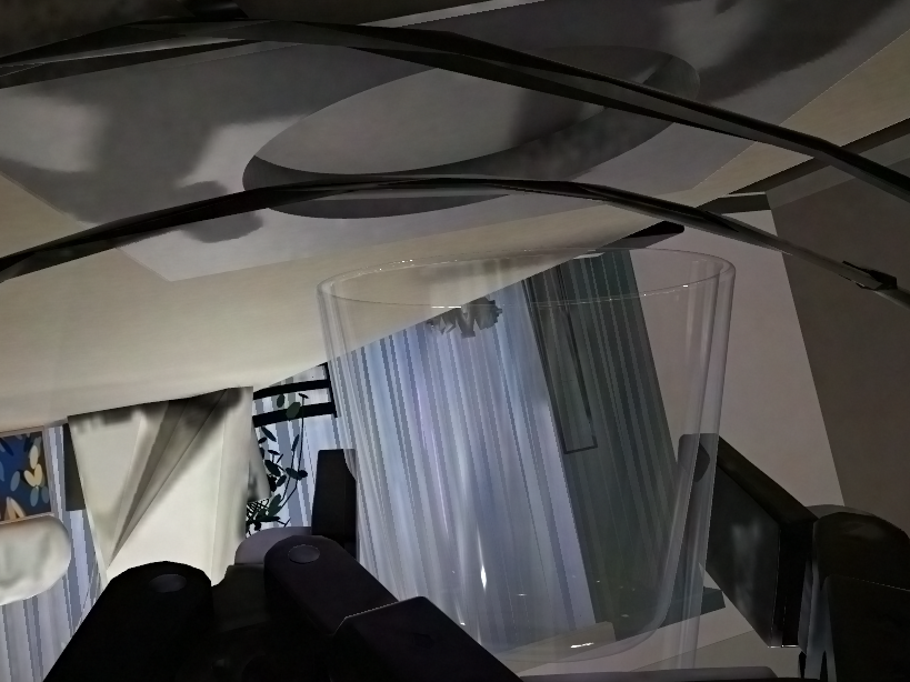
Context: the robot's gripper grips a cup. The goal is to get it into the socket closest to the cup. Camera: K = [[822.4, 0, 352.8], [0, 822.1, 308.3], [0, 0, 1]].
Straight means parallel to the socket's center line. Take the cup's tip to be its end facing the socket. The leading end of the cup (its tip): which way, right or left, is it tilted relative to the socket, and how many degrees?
Right, 9°
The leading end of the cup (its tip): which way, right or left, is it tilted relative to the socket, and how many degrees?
Right, 9°
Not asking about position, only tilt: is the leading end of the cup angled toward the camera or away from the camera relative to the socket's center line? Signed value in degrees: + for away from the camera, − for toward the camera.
0
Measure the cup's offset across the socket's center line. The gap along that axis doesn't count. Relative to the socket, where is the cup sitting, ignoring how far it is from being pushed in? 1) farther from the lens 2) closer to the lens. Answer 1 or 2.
1
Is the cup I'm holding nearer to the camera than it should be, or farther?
It's farther than it should be.
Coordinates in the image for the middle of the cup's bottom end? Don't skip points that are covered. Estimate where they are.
(514, 282)
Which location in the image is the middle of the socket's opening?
(464, 152)
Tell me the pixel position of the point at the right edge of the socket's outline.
(695, 99)
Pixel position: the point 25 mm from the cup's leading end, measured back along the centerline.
(521, 415)
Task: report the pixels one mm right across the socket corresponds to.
5.8
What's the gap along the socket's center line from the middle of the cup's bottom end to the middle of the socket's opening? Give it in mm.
22.5 mm
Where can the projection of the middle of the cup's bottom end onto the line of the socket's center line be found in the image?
(488, 276)
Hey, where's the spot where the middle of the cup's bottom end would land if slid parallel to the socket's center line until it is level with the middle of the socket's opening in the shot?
(491, 169)
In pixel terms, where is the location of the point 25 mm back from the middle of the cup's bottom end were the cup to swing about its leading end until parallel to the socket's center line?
(541, 413)
